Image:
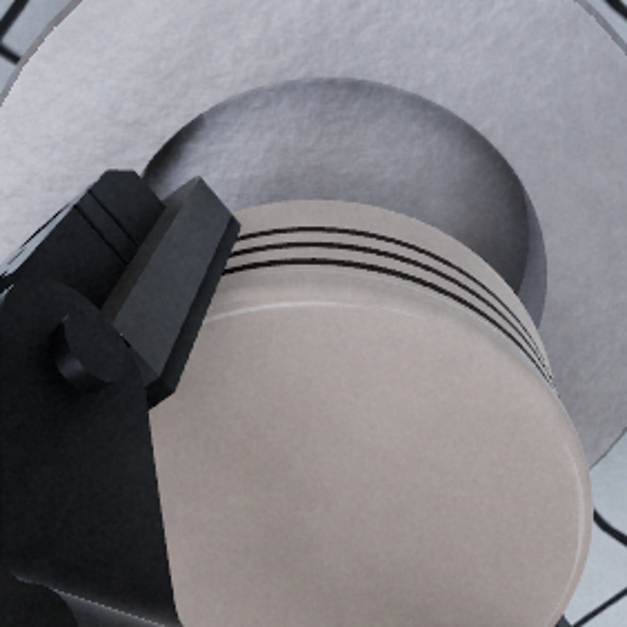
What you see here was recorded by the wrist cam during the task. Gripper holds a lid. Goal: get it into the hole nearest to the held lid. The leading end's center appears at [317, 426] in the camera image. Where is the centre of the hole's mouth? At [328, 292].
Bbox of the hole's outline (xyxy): [113, 77, 546, 467]
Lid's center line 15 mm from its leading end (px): [313, 493]
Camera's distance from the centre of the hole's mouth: 14.0 cm
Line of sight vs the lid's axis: 32 degrees
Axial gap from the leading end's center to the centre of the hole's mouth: 25.2 mm
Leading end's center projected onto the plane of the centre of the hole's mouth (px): [322, 333]
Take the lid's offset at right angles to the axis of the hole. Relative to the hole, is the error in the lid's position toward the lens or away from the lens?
Away from the lens
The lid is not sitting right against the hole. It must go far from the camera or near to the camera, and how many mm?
Near to the camera, by 7.1 mm.
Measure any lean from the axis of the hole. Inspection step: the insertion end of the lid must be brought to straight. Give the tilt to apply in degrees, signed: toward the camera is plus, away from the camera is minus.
4°
